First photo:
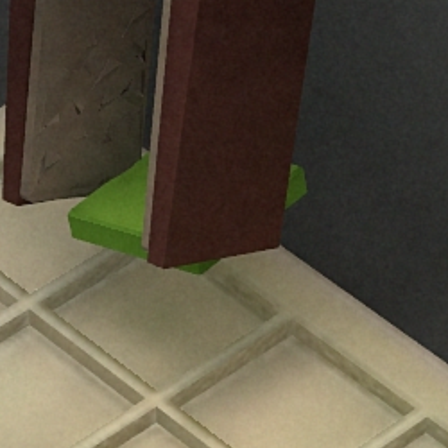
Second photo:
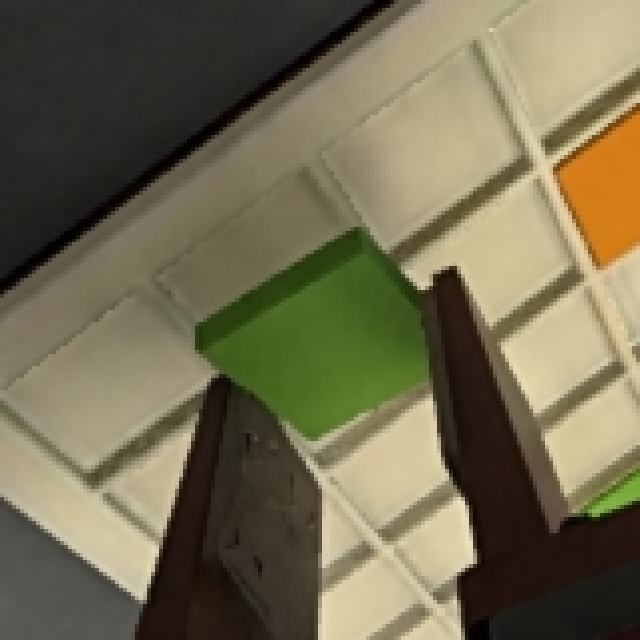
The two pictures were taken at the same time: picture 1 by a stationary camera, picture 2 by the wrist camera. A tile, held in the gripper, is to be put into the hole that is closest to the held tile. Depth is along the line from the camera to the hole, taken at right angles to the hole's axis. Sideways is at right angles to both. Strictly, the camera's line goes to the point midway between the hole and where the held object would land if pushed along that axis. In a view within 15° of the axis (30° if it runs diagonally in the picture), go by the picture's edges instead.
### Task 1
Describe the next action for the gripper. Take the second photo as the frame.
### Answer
Swing the tile's tail end 16 deg to the right, pivoting on its leading end. Twist it 9 deg clockwise, as seen from its tail end. Shift the tile 2.5 mm to the left and 3.5 mm further from the camera. Then push it straight in.
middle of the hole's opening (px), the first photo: [161, 306]
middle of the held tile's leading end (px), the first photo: [189, 214]
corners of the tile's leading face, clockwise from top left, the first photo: [70, 237], [179, 155], [308, 191], [200, 275]
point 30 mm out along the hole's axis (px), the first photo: [161, 163]
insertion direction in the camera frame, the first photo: [-0.01, 0.72, 0.69]
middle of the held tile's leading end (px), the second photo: [329, 330]
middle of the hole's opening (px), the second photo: [273, 278]
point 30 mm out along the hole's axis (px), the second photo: [357, 406]
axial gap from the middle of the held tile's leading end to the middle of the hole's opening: 19.3 mm
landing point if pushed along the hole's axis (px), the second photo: [277, 253]
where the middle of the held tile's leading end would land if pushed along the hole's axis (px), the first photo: [188, 305]
